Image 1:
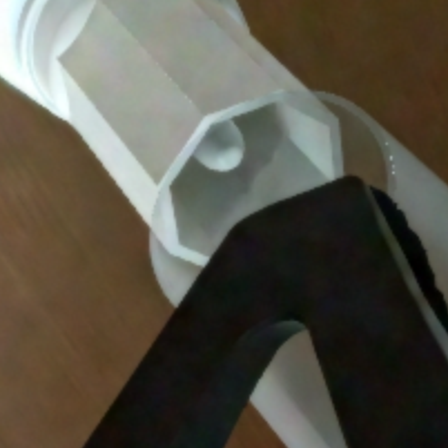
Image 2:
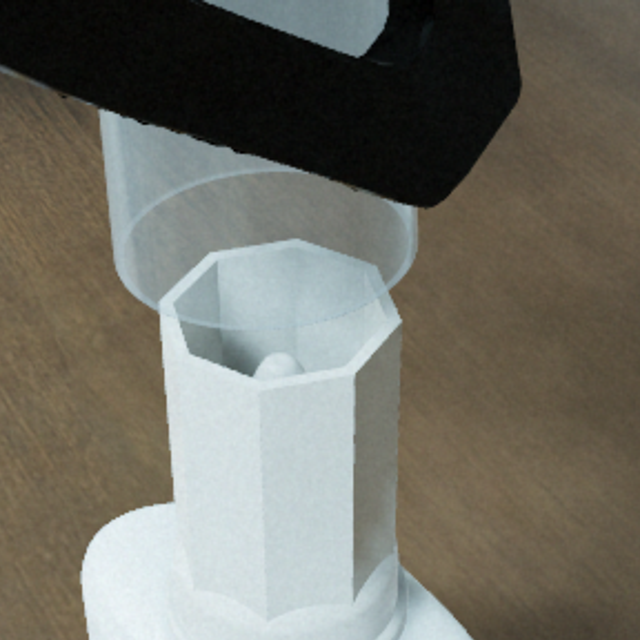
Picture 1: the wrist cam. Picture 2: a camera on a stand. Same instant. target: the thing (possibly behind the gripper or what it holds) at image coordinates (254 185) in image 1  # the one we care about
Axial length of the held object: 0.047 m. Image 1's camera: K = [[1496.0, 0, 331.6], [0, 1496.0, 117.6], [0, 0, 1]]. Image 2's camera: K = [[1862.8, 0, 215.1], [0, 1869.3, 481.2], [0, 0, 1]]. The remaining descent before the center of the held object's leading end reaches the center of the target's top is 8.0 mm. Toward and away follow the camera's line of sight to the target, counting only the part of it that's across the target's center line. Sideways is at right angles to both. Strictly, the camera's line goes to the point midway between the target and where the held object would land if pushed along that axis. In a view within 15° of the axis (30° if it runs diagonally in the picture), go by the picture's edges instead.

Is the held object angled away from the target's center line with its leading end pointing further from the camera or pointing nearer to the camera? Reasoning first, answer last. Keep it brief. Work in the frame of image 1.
If it were straight, the held object would be seen about 43° from end-on
It's seen about 38° from end-on
Its rear end leans 43 - 38 = 5° nearer to the camera, so its leading end points further from the camera
Answer: Further

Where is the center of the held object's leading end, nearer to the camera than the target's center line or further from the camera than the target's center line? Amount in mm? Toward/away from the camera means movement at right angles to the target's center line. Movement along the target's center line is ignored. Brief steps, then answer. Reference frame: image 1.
Image 1: leading end at [276, 214], target at [254, 185]
Image 2: leading end at [265, 244], target at [278, 311]
Let g be the gap along the axis, d the offset away from image 1's camera, and s the offset to the right in image 1
s ≈ -0.3 mm
In image 1 it looks 4.2 mm out along the axis: 0.66 g + 0.75 d = 4.2
In image 2 it looks 6.9 mm out along the axis: 0.79 g - 0.48 d + 0.39 s = 6.9
Solving: g = 8.0 mm, d = -1.4 mm
Answer: Nearer, 1.4 mm
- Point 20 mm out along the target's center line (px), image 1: [333, 274]
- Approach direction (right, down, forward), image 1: [-0.48, -0.46, 0.75]
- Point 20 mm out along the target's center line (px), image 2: [274, 151]
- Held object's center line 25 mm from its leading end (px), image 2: [250, 20]
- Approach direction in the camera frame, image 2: [0.04, 0.73, 0.69]
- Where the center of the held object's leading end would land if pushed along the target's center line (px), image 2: [267, 305]
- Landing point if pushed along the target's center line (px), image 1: [246, 180]

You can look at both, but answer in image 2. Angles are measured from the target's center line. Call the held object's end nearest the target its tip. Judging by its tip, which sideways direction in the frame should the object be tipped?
Left

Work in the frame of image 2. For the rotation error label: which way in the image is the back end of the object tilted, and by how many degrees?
Left, 2°

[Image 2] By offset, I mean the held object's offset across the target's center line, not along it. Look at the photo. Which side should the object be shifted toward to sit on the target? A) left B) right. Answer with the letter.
B

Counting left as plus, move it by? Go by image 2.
-1.2 mm
